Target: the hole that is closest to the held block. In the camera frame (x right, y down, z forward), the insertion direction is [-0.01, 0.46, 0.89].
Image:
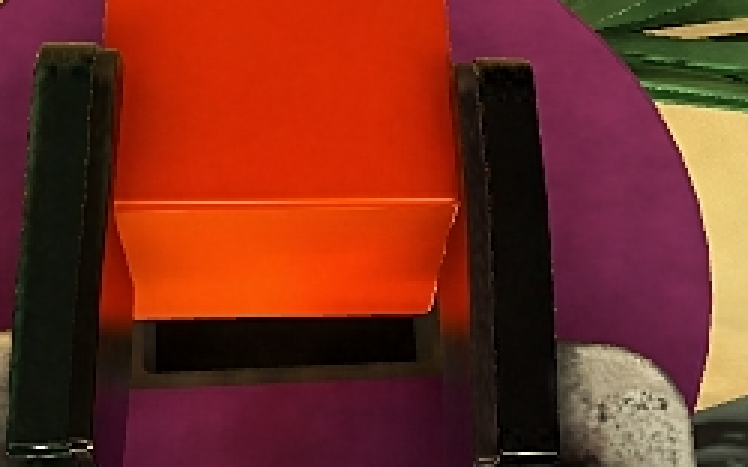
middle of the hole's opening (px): (282, 239)
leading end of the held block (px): (276, 188)
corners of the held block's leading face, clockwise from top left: (134, 70), (413, 66), (431, 317), (125, 322)
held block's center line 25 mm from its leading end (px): (276, 66)
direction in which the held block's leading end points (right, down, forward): [-0.02, 0.44, 0.90]
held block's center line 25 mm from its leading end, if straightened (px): (274, 61)

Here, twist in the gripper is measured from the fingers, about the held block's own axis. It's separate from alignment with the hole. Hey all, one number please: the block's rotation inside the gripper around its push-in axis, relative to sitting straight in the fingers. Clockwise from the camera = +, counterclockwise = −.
-1.6°

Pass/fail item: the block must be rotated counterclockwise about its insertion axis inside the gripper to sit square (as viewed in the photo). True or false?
False

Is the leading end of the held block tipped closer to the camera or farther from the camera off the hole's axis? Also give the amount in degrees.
farther, 1.2 degrees

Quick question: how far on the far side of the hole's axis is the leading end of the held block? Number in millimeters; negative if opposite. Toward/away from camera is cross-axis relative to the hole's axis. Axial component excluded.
-2

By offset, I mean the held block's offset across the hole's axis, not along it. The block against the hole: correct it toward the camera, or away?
away

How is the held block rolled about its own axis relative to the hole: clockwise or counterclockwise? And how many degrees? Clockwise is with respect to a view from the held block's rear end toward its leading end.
clockwise, 1.5 degrees

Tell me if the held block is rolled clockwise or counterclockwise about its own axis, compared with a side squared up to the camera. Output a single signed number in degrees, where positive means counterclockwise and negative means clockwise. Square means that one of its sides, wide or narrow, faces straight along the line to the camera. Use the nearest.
+1.1
